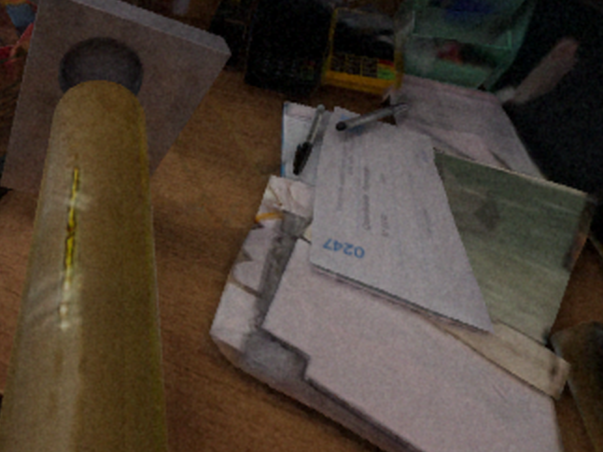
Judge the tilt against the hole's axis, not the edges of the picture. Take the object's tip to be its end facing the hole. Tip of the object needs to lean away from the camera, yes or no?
Yes
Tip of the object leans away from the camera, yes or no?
No
